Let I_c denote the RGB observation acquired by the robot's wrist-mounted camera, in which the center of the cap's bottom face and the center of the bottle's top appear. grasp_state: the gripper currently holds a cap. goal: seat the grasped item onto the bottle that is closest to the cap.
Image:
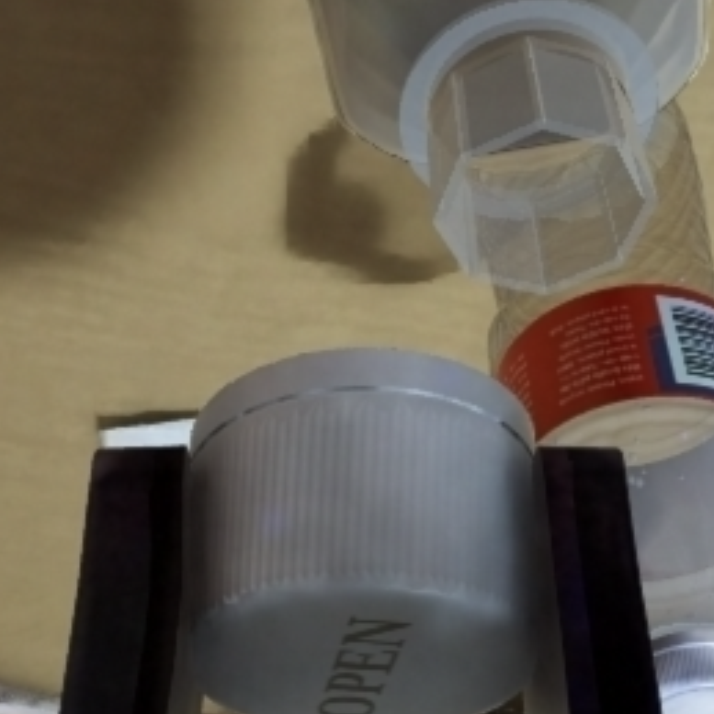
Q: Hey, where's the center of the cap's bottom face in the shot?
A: (362,449)

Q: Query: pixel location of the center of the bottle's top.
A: (545,212)

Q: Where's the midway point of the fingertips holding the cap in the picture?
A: (361,500)

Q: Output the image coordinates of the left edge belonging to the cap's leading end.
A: (193,459)

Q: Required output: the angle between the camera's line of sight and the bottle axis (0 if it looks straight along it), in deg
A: 38.7

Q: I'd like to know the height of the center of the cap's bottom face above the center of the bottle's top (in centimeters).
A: 3.94

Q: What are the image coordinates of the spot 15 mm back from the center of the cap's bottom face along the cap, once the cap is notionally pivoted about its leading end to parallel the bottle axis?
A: (363,586)

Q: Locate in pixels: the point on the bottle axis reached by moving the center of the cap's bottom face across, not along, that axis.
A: (590,473)

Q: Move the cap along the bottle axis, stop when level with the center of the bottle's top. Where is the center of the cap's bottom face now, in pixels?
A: (361,187)

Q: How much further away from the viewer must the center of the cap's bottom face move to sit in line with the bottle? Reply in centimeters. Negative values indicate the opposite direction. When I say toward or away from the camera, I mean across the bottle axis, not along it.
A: +0.60

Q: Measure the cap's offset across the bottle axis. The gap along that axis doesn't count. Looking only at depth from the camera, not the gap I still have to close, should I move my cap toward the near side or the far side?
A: Toward the far side.

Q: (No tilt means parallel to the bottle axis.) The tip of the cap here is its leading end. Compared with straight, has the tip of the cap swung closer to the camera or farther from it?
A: closer

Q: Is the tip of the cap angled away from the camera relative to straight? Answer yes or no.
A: no
